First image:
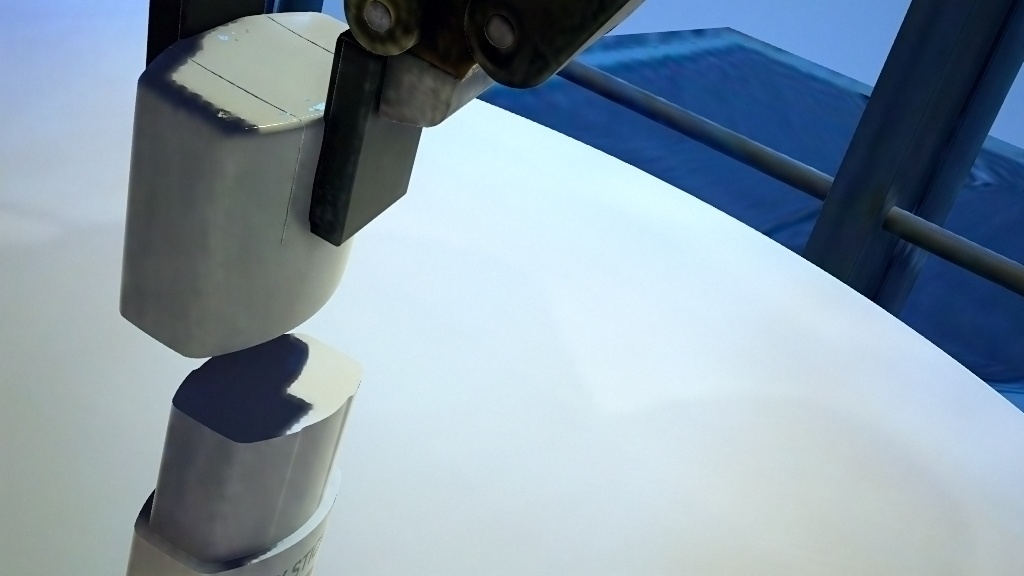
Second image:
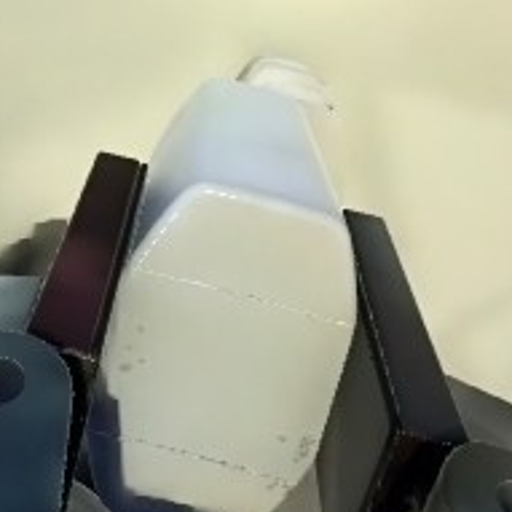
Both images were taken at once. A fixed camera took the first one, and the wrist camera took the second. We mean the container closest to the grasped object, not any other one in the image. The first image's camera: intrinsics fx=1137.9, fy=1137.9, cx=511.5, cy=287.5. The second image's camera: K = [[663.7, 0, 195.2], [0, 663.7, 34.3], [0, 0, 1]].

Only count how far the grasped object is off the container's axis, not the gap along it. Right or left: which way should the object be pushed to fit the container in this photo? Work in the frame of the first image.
It should be pushed to the right.

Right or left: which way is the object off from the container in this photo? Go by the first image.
It's off to the left.

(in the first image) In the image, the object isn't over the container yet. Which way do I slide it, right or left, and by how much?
Right, 10.1 mm

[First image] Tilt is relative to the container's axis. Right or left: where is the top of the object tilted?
left

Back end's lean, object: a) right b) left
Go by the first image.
b

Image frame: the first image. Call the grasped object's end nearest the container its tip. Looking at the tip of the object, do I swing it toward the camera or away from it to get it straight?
Toward

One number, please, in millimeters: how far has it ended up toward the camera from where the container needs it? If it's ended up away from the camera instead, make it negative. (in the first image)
-6.0 mm
